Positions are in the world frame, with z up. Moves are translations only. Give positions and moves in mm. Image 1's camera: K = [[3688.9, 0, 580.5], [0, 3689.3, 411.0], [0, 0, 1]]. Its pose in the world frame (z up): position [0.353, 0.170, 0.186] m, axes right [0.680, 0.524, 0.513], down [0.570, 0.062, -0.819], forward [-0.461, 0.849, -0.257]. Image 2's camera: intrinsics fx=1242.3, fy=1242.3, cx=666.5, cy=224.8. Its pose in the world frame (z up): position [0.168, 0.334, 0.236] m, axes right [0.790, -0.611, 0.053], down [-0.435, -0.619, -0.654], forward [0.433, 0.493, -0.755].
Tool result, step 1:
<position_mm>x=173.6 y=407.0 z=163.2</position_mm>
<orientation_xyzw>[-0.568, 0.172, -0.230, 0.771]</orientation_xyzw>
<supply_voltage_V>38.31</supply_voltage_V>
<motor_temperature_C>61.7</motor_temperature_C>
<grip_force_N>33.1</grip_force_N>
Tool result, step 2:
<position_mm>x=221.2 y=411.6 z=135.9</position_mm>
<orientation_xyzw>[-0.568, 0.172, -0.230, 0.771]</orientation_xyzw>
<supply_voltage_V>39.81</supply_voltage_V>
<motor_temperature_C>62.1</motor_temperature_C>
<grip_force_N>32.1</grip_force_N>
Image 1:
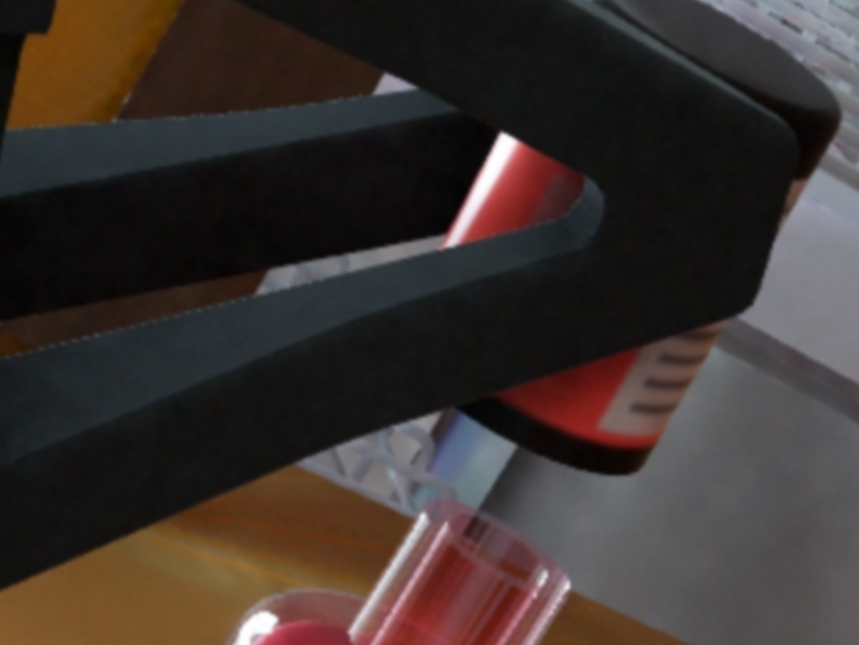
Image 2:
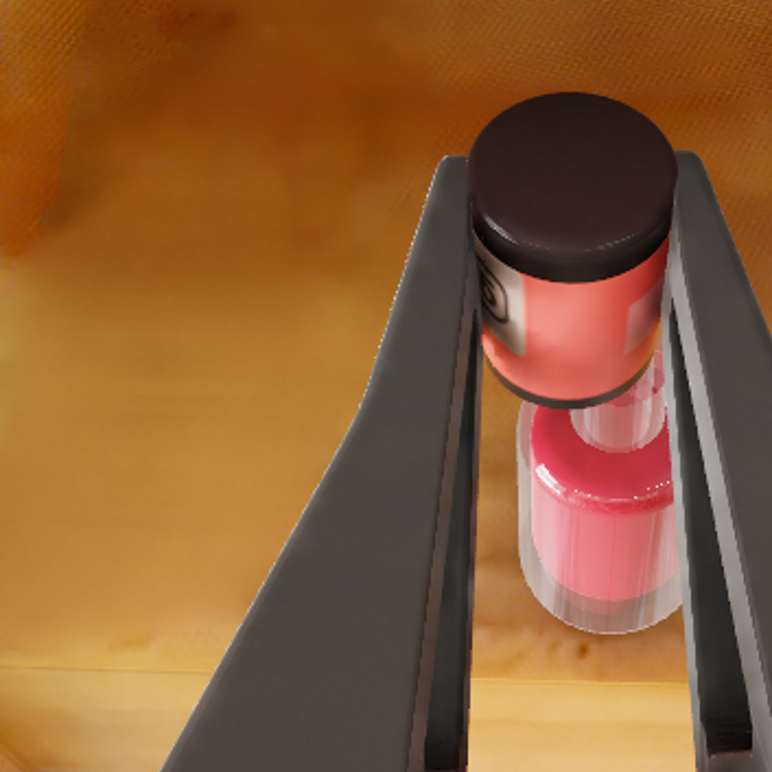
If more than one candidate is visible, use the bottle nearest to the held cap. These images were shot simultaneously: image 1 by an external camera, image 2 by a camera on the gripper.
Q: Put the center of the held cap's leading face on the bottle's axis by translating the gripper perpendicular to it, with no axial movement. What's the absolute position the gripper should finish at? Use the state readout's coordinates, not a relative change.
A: x=227.7 y=409.4 z=135.9
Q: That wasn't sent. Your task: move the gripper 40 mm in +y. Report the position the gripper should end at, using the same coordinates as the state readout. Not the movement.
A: x=221.2 y=451.6 z=135.9
